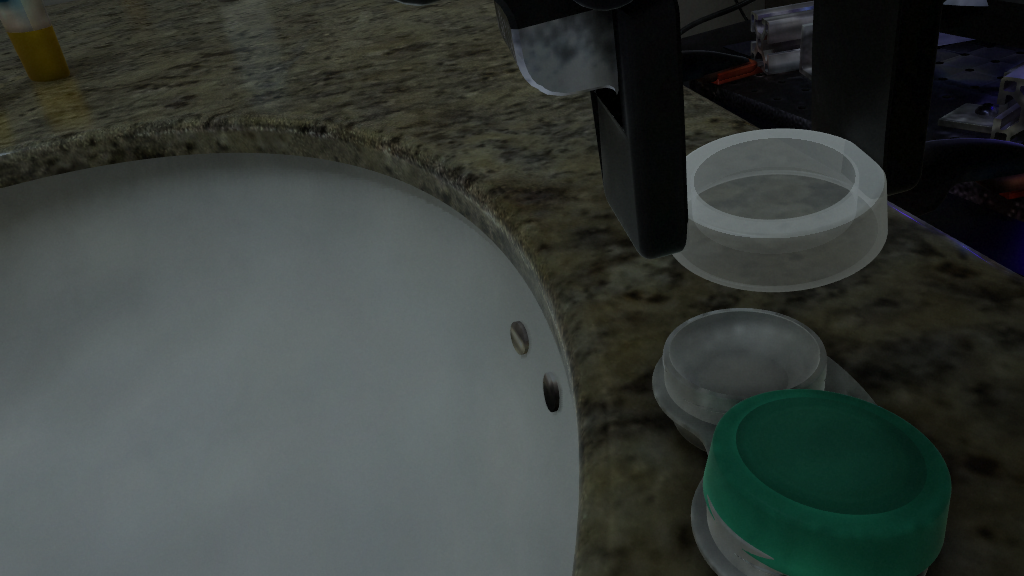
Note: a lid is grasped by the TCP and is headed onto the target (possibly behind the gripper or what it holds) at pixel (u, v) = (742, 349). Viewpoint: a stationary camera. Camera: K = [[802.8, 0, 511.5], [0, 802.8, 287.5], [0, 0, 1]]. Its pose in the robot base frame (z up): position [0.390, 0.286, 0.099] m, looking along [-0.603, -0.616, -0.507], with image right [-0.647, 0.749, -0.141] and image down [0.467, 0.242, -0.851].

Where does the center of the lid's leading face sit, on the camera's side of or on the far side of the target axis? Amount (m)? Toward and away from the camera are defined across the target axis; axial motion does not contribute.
0.0034 m to the camera's side
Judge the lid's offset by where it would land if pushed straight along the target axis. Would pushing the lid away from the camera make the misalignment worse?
No
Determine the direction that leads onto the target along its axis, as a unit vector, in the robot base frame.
[0.00, 0.00, -1.00]
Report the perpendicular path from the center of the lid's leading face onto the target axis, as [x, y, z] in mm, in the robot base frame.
[-1.3, -5.2, 0.0]
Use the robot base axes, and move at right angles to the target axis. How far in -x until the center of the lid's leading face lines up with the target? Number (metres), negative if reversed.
0.0013
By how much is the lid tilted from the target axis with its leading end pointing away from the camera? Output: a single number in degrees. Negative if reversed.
7
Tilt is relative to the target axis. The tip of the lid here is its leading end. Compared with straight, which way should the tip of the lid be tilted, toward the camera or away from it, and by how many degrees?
Toward the camera, 7°
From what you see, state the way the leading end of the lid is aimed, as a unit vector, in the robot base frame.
[-0.12, -0.04, -0.99]
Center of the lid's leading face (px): (771, 226)
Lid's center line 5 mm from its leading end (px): (772, 198)
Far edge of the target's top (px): (744, 306)
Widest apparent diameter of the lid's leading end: 222 px
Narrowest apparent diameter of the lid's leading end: 122 px
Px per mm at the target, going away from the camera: 3.4
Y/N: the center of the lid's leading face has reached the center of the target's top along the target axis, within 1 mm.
No
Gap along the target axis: 0.0256 m
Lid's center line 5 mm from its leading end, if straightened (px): (772, 196)
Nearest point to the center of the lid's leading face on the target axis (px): (743, 216)
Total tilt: 7°
